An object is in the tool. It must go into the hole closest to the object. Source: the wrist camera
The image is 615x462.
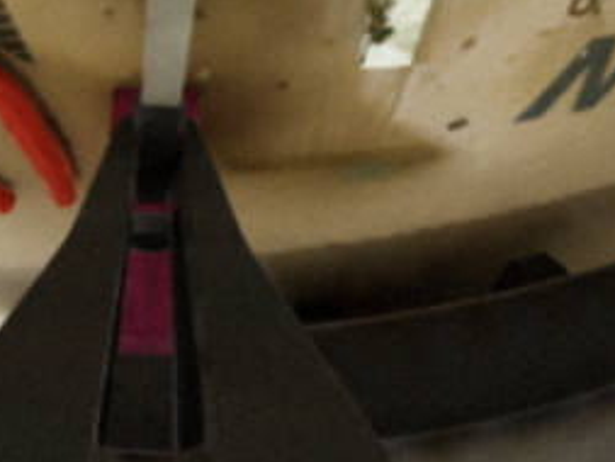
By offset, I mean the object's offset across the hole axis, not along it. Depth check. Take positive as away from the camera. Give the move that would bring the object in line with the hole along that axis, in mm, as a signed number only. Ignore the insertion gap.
-2.1
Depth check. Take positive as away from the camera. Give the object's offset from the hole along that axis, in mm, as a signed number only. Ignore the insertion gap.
+2.1
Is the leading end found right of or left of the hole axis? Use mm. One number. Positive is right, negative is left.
0.3
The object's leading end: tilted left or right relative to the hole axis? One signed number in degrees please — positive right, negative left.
-1
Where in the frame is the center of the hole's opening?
(147,232)
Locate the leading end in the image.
(151,194)
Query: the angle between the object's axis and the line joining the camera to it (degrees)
25°
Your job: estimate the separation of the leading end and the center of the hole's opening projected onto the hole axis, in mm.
19.0 mm
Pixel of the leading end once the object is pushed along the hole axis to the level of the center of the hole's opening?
(149,224)
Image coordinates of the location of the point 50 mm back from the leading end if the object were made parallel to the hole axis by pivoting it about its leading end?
(160,57)
